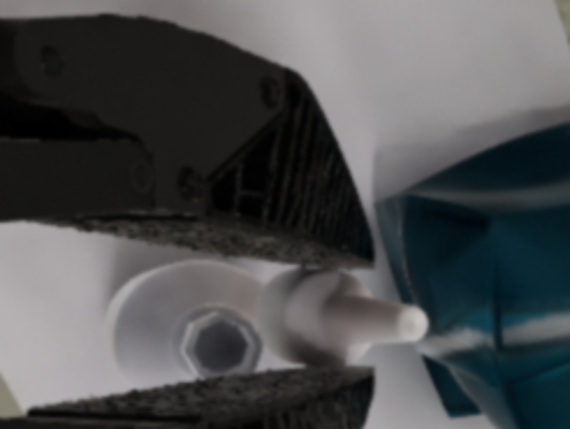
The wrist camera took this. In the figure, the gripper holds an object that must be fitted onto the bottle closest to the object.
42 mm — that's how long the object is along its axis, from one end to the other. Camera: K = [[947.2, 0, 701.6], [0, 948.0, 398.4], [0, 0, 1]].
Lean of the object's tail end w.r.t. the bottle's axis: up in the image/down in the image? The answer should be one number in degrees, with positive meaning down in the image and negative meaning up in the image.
0.7
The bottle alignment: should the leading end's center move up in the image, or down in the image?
Down
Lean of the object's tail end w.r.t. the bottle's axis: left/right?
Right
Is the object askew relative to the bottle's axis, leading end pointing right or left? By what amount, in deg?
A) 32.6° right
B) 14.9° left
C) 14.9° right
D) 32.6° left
B
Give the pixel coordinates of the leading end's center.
[301, 316]
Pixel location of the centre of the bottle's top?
[224, 348]
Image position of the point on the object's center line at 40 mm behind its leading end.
[407, 323]
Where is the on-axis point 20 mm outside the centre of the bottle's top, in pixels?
[237, 354]
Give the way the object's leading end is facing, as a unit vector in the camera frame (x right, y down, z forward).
[-0.74, -0.09, 0.66]
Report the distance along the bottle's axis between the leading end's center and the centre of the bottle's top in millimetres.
Hard to tell when looking along the axis: roughly 0 to 19 mm. A side view would help.
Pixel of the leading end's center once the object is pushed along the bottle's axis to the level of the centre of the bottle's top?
[287, 314]
